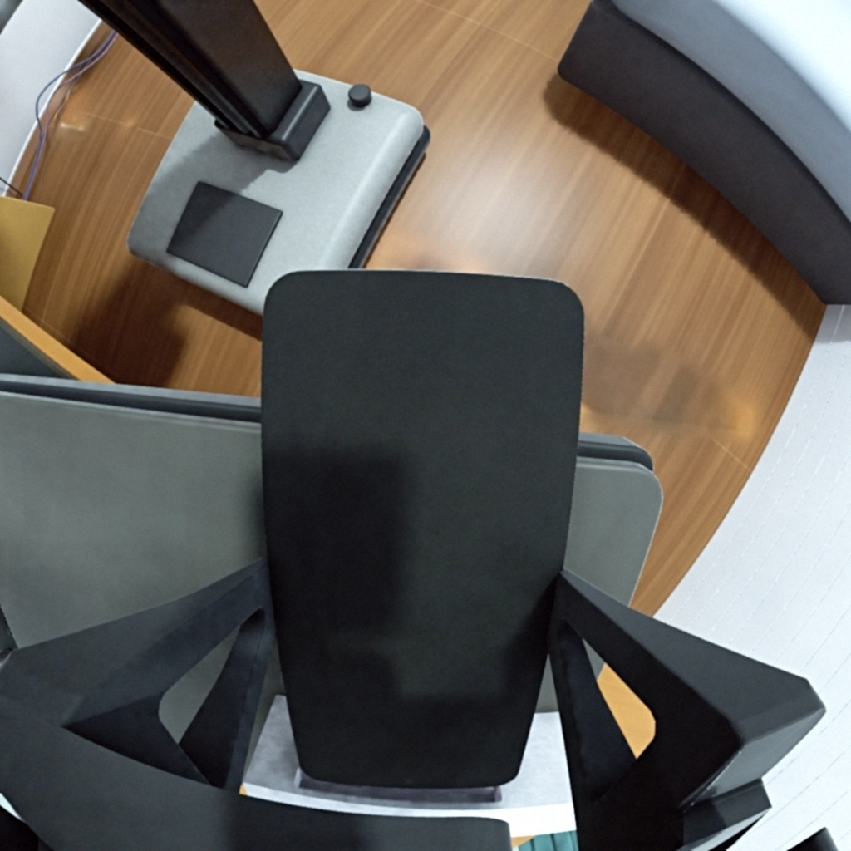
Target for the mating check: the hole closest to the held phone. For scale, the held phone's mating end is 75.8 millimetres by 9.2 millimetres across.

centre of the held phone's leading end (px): (408, 780)
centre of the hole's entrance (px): (398, 790)
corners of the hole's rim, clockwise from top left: (298, 766), (499, 781), (502, 802), (292, 786)
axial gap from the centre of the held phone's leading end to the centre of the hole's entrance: 0.8 cm
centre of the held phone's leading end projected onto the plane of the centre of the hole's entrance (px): (407, 790)
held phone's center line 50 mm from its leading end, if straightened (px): (421, 697)
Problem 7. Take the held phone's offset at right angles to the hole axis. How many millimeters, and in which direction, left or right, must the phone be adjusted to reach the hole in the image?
3 mm, left
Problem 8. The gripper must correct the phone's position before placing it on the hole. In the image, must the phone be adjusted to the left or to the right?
To the left
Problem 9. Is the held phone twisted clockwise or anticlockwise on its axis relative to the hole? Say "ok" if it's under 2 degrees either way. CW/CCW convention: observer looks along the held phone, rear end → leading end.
ok
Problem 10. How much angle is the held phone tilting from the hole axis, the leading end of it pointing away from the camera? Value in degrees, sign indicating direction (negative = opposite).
-5.4
